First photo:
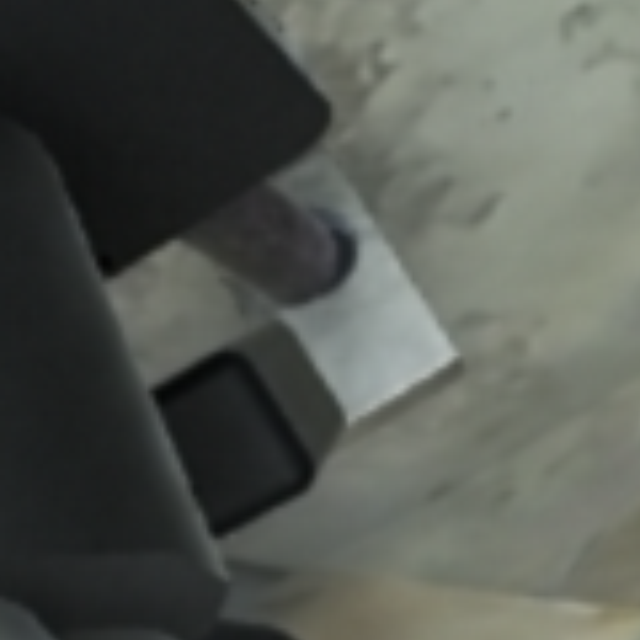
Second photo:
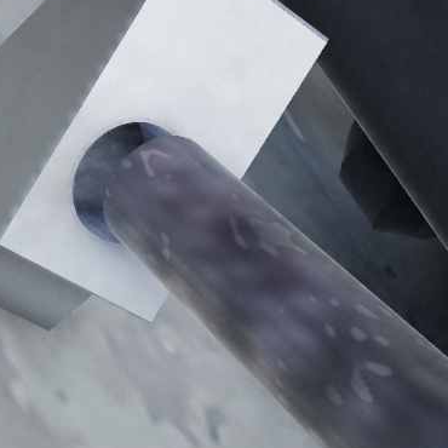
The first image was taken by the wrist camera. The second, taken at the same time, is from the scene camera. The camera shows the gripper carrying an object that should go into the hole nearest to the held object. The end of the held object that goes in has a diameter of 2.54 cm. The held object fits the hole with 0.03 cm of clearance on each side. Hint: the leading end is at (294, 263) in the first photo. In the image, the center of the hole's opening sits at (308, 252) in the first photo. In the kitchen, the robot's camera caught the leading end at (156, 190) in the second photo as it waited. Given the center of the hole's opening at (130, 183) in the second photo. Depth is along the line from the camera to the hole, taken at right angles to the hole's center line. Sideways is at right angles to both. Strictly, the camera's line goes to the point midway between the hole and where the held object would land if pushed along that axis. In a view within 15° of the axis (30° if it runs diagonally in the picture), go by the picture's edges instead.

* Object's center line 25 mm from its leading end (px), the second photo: (219, 250)
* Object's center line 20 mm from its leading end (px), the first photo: (266, 240)
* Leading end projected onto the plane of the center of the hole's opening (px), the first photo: (296, 266)
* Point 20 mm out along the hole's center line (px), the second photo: (176, 216)
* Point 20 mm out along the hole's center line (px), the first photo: (293, 229)
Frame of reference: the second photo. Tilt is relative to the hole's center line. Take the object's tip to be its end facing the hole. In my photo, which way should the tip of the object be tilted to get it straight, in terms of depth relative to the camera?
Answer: Away from the camera
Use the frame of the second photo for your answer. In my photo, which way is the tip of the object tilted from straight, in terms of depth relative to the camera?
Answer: Toward the camera
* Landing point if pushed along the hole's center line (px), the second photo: (150, 186)
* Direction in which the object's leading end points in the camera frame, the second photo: [-0.46, -0.52, 0.72]
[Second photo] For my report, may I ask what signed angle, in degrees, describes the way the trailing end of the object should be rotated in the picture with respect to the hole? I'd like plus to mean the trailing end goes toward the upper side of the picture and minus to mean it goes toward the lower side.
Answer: +6°
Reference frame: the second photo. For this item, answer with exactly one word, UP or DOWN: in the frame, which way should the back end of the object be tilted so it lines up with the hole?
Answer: UP
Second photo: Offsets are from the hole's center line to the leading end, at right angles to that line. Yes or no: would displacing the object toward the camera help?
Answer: Yes
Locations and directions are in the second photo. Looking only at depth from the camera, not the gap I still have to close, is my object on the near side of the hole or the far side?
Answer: It's on the far side.
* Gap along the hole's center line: 0.2 cm
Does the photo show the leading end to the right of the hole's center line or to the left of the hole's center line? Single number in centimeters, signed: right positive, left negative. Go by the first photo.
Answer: -0.4
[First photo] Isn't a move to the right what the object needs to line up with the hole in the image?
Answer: Yes
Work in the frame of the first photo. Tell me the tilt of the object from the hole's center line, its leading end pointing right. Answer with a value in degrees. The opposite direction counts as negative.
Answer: 9
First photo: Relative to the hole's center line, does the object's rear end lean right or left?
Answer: Left
